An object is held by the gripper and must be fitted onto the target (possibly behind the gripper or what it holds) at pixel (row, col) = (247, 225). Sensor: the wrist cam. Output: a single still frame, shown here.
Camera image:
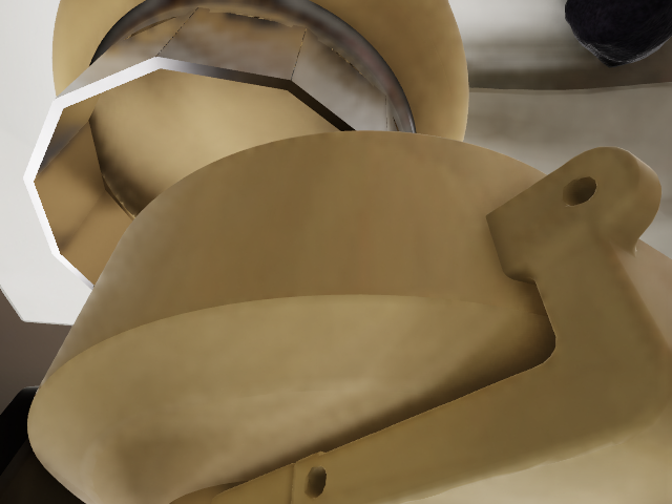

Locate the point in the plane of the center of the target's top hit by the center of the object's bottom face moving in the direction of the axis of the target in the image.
x=361, y=262
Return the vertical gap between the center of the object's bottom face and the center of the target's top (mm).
17.0
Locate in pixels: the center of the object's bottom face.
x=359, y=347
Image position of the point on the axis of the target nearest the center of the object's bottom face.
x=198, y=330
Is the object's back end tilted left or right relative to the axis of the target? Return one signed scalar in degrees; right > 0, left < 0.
1
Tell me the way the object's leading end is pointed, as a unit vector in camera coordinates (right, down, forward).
[0.04, -0.70, 0.72]
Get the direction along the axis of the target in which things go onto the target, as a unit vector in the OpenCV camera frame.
[0.06, -0.69, 0.72]
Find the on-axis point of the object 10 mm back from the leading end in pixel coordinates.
x=359, y=413
